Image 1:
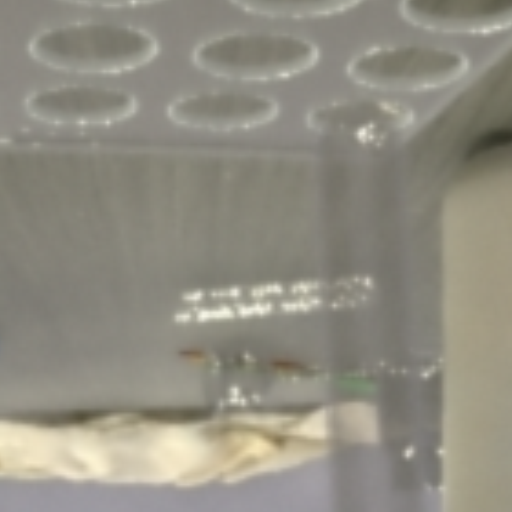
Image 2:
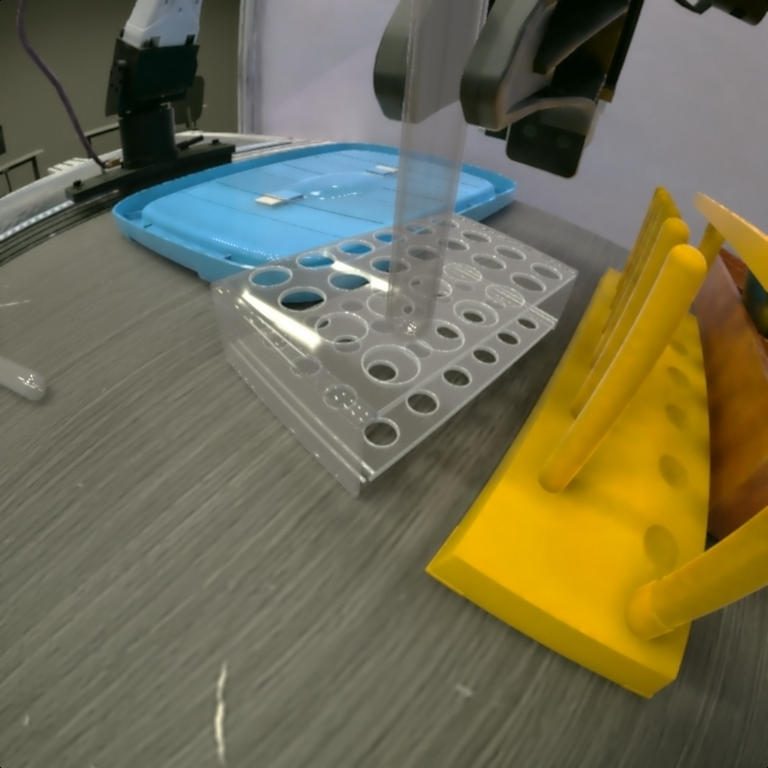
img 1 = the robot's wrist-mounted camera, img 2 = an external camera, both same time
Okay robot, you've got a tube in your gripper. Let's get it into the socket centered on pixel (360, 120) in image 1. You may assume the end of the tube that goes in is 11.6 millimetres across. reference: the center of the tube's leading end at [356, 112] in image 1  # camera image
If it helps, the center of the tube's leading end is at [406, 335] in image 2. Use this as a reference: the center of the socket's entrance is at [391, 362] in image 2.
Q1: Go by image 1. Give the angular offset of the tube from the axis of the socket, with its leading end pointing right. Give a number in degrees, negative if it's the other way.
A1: -1
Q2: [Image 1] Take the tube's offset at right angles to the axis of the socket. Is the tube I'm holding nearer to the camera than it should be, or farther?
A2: It's nearer than it should be.
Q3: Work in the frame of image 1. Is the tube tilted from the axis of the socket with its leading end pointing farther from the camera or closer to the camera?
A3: closer
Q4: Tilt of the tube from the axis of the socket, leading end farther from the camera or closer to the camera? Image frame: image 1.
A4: closer
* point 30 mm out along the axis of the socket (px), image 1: [369, 339]
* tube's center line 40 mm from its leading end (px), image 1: [374, 428]
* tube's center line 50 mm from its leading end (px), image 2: [433, 138]
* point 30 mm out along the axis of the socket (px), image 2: [407, 249]
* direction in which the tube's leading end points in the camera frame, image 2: [-0.06, 0.63, 0.77]
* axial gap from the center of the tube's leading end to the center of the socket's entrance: 0.0022 m
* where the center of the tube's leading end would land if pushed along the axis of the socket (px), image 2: [405, 342]
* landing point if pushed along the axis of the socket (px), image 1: [356, 96]
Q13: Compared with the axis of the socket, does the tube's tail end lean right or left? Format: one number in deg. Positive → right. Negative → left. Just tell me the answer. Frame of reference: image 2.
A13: -1
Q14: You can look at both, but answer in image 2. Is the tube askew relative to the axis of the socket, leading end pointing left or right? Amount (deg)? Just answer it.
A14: right, 1°
